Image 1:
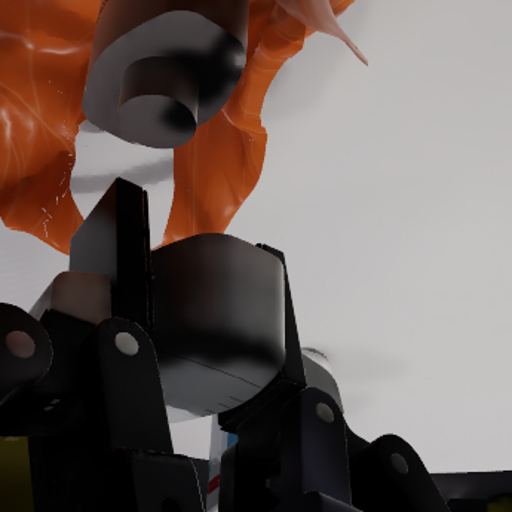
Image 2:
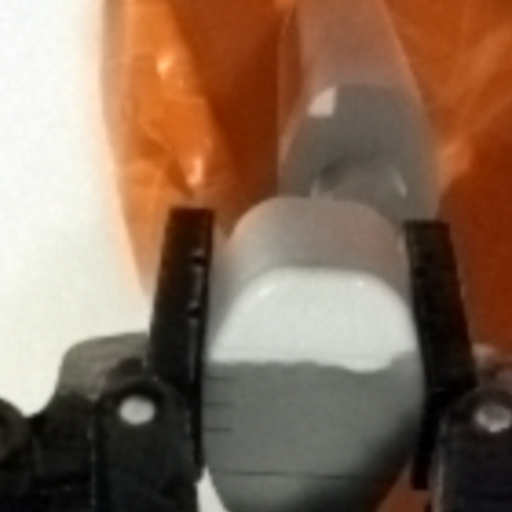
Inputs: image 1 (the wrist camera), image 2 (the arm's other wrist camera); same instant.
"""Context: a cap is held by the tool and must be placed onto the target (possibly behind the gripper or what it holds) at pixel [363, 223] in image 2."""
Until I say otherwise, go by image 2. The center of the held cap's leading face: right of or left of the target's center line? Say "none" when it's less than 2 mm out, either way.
Left
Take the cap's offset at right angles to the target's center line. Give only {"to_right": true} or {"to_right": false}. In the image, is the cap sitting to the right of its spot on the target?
{"to_right": false}
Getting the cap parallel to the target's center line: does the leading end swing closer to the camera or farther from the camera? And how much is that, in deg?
2° farther
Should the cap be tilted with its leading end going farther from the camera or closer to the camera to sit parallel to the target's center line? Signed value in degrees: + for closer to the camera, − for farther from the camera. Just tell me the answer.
-2
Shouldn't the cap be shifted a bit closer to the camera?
No
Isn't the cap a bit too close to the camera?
Yes
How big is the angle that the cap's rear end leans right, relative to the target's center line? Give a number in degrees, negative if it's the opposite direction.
0
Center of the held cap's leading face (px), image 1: x=186, y=293
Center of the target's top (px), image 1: x=156, y=123
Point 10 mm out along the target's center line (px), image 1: x=152, y=158
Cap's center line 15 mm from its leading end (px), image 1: x=182, y=357
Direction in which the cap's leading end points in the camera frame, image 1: [0.03, -0.86, 0.52]
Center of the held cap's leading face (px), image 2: x=305, y=332
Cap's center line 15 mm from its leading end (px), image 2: x=308, y=392
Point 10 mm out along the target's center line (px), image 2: x=367, y=248
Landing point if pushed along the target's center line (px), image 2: x=299, y=218
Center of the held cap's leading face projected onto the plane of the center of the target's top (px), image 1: x=197, y=145
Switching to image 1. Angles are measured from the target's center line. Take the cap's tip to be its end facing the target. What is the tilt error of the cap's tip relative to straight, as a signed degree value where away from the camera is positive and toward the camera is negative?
+2°
